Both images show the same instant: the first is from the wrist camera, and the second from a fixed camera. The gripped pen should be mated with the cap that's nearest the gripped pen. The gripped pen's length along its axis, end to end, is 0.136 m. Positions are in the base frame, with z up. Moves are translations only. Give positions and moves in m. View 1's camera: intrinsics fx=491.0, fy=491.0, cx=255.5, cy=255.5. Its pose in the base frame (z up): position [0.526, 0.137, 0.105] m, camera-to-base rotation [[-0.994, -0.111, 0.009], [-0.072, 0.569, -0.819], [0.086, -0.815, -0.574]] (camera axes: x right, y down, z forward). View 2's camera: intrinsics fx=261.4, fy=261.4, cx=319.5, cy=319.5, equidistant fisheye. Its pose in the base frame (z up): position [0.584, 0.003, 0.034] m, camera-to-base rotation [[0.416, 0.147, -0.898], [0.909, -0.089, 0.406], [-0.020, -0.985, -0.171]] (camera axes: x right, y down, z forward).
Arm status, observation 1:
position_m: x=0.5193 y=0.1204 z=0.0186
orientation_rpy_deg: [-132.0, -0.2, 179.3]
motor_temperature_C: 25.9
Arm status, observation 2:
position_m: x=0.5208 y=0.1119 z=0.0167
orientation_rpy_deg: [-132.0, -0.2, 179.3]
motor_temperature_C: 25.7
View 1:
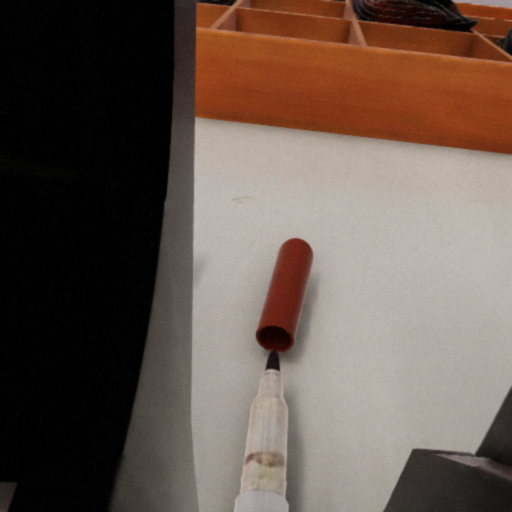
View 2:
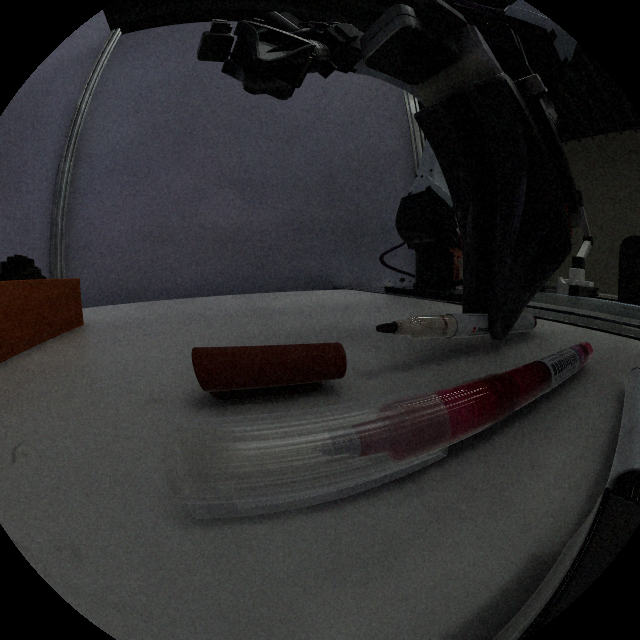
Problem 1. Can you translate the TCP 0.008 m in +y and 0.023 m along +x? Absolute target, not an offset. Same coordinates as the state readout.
x=0.5438 y=0.1199 z=0.0167
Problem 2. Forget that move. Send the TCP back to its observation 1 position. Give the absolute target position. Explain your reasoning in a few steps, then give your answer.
Now at x=0.5208 y=0.1119 z=0.0167
Move by x=-0.0015 y=0.0085 z=0.0019
x: 0.5208 - 0.0015 = 0.5193
y: 0.1119 + 0.0085 = 0.1204
z: 0.0167 + 0.0019 = 0.0186
Answer: x=0.5193 y=0.1204 z=0.0186
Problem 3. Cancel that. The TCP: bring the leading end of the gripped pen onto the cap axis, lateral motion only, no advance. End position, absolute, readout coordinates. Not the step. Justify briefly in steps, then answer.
Now at x=0.5208 y=0.1119 z=0.0167
Move by x=0.0012 y=-0.0004 z=-0.0088
x: 0.5208 + 0.0012 = 0.5220
y: 0.1119 - 0.0004 = 0.1115
z: 0.0167 - 0.0088 = 0.0079
Answer: x=0.5220 y=0.1115 z=0.0079
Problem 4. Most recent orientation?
[-132.0, -0.2, 179.3]
